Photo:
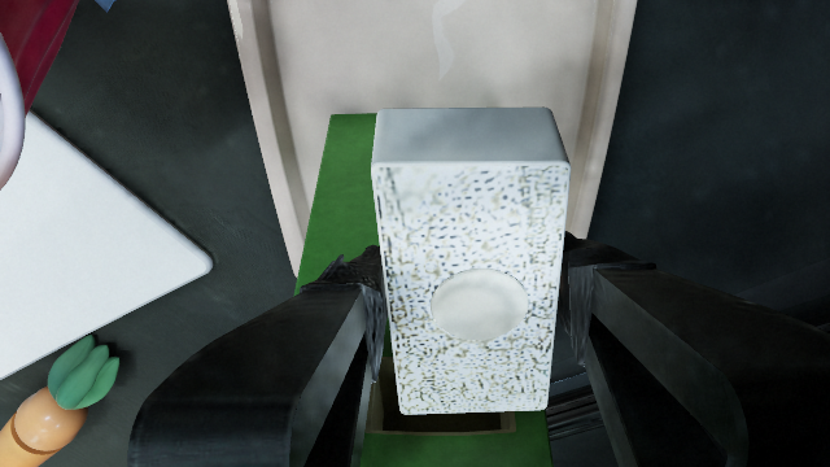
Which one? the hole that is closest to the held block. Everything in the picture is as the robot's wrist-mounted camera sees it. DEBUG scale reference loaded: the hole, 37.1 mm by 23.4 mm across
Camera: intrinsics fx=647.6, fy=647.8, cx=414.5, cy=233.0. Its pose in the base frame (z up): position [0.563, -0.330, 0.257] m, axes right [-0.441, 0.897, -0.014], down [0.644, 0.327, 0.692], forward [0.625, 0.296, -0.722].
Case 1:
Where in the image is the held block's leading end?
(470, 378)
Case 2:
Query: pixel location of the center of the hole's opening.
(439, 393)
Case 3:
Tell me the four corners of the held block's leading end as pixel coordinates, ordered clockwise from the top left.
(402, 349), (534, 344), (547, 411), (400, 416)
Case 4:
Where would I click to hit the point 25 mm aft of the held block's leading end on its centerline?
(469, 309)
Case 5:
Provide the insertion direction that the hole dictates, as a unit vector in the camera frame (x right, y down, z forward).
[0.05, 0.72, 0.69]
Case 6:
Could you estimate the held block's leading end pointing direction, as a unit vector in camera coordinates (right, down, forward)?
[0.06, 0.79, 0.62]
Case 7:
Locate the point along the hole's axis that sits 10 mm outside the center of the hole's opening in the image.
(438, 373)
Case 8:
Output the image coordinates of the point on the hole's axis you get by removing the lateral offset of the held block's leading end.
(438, 366)
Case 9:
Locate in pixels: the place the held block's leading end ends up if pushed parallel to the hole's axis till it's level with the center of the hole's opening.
(470, 406)
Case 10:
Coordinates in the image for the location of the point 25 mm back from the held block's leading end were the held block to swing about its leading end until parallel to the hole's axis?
(471, 317)
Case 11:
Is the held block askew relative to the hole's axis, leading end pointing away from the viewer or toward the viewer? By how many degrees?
toward, 5.6°
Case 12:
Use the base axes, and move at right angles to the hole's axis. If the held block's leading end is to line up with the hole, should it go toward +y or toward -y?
-y
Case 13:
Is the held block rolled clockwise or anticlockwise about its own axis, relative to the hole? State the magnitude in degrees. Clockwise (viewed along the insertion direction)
anticlockwise, 1.1°
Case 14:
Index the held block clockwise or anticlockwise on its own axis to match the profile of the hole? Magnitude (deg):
clockwise, 1.1°
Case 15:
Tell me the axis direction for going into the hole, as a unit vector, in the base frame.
[0.87, 0.48, 0.00]
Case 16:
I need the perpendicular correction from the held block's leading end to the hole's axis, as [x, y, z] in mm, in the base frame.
[4.0, -7.2, -4.0]
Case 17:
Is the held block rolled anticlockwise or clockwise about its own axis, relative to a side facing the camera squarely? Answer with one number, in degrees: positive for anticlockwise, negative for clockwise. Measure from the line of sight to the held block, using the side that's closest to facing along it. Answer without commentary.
2.7
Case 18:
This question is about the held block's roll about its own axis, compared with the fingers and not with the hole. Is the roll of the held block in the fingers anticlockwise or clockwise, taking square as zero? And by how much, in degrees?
clockwise, 1.2°
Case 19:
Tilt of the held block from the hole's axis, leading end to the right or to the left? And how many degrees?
right, 1.0°
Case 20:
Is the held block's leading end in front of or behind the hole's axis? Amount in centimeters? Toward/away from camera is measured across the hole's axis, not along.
in front, 0.4 cm
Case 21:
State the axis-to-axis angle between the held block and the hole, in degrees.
5.7°
